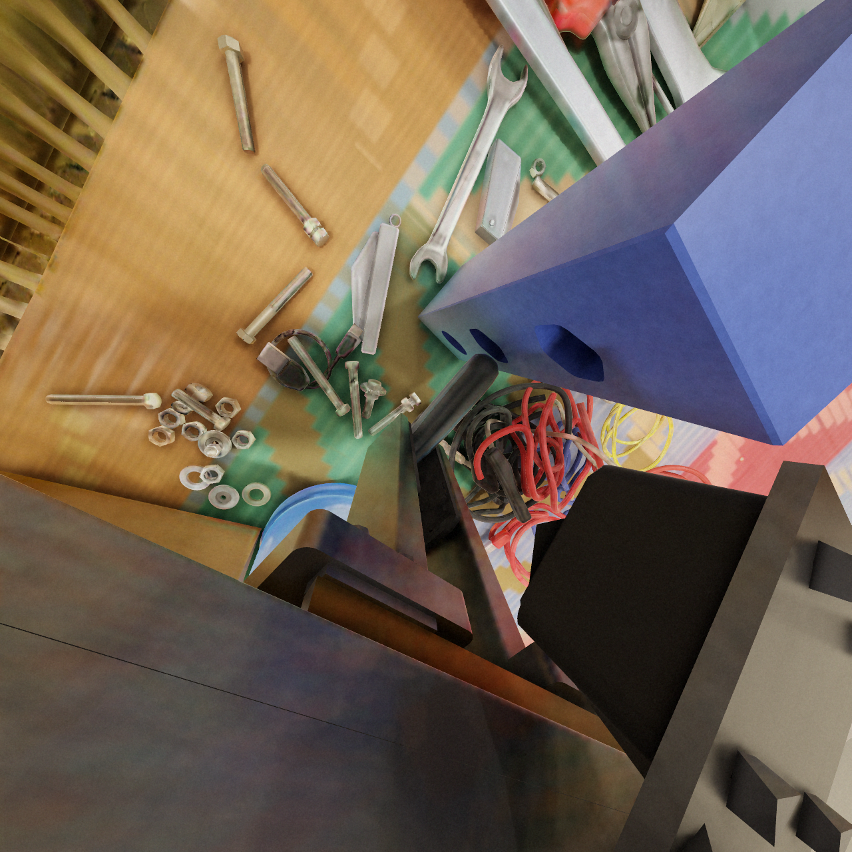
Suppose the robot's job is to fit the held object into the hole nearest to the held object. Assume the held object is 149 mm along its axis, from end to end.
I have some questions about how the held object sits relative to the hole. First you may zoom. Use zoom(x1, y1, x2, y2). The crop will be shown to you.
zoom(390, 300, 550, 460)
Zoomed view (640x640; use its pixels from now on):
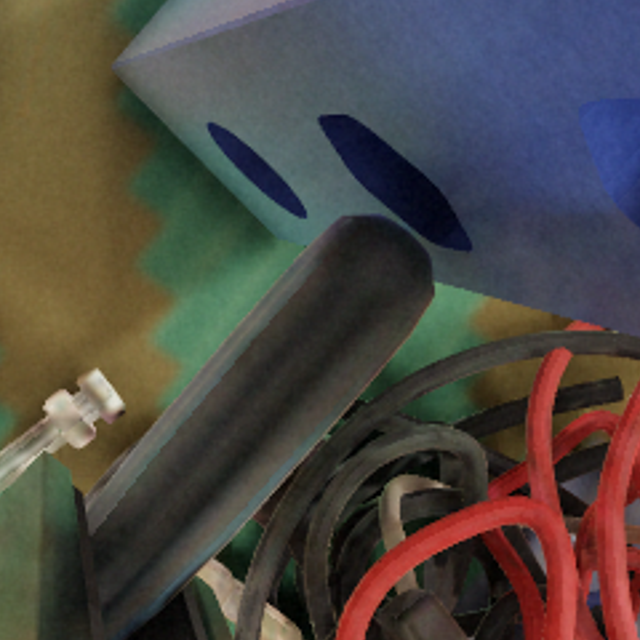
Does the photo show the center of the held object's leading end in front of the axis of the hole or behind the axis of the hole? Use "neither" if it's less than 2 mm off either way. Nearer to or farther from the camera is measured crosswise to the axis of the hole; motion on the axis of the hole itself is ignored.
Behind
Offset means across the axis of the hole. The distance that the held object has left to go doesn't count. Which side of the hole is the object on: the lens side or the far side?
the far side
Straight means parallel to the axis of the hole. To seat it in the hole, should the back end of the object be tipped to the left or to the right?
left
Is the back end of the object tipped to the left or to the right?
right
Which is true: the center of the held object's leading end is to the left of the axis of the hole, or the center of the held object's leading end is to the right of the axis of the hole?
Right
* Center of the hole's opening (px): (394, 184)
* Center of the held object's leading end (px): (405, 236)
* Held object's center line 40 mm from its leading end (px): (159, 521)
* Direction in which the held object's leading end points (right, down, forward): [0.65, -0.76, -0.06]
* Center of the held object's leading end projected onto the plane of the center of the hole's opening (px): (419, 219)
